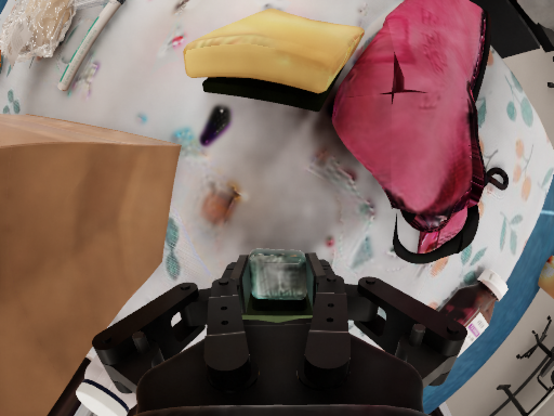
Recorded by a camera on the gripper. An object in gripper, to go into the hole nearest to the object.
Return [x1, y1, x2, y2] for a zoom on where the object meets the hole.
[220, 220, 330, 330]
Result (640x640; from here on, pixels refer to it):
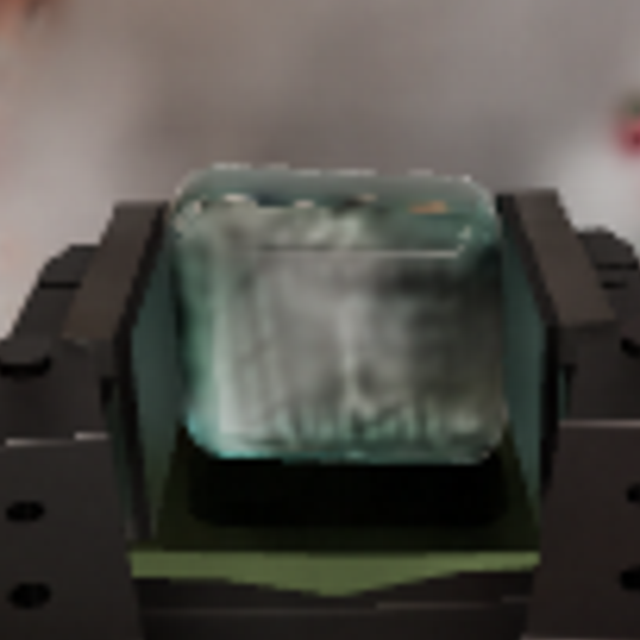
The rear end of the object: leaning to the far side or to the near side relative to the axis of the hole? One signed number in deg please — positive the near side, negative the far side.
-5
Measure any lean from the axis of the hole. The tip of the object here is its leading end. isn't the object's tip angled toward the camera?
yes
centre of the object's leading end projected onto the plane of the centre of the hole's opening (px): (343,481)
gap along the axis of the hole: 6.1 mm
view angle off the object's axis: 60°
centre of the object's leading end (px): (344,440)
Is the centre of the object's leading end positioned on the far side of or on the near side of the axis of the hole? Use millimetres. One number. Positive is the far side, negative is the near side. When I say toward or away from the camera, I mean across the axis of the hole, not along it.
0.1
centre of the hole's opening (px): (346,482)
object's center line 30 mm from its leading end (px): (351,198)
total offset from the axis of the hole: 0.4 mm
